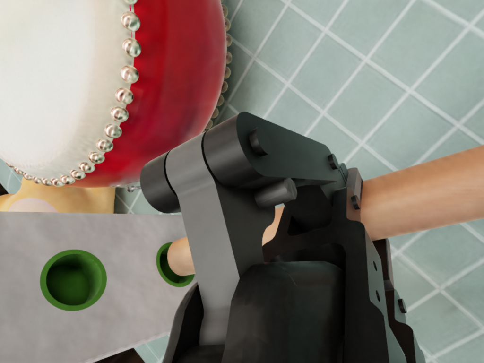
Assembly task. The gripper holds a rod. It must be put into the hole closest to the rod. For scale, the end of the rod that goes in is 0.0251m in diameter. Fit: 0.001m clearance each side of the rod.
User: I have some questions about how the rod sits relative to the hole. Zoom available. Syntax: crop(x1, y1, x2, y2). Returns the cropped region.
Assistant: crop(110, 160, 270, 320)
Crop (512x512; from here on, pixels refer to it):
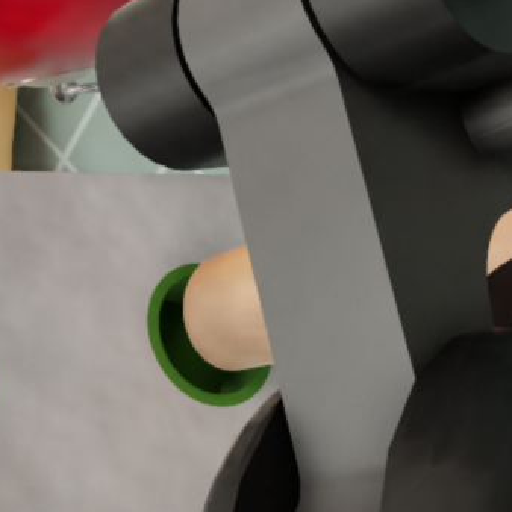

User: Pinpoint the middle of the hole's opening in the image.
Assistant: (213, 332)

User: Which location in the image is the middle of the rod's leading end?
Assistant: (221, 313)

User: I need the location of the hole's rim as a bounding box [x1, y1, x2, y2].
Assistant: [158, 273, 263, 394]

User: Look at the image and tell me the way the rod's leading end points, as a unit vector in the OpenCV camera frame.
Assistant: [-0.80, 0.31, 0.51]

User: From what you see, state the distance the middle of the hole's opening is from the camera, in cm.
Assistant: 21.8 cm

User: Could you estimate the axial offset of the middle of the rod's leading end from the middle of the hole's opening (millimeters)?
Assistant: 4.1 mm

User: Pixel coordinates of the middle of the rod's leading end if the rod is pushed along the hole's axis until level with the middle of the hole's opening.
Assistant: (210, 320)

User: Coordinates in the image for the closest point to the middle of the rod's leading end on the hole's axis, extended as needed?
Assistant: (224, 325)

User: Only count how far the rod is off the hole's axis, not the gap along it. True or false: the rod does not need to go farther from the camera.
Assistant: True

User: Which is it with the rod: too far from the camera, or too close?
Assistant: Too far from the camera, 1.1 mm.

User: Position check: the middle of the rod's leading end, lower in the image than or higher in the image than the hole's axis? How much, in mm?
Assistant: Higher, 2.4 mm
